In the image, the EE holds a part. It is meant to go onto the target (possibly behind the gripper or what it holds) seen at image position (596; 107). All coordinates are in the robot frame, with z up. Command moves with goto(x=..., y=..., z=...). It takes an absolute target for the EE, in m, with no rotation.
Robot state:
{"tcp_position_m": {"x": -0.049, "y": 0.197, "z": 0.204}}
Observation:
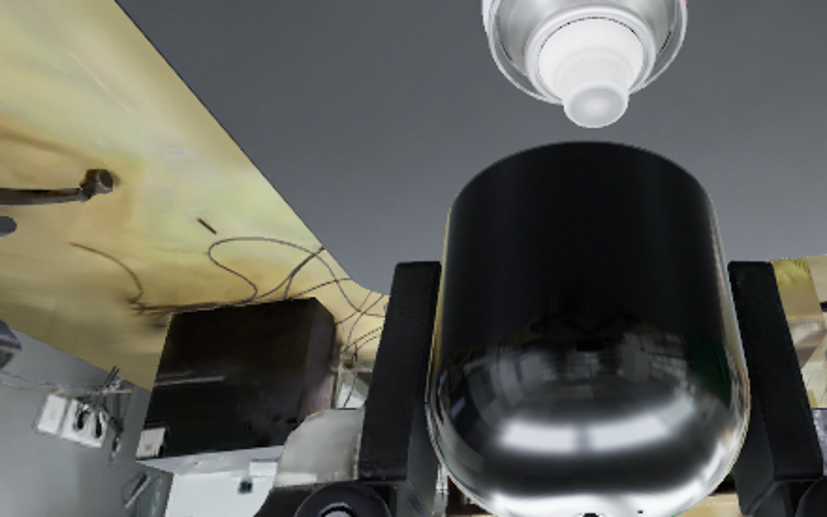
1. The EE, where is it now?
{"x": -0.049, "y": 0.197, "z": 0.204}

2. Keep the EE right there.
goto(x=-0.049, y=0.197, z=0.204)
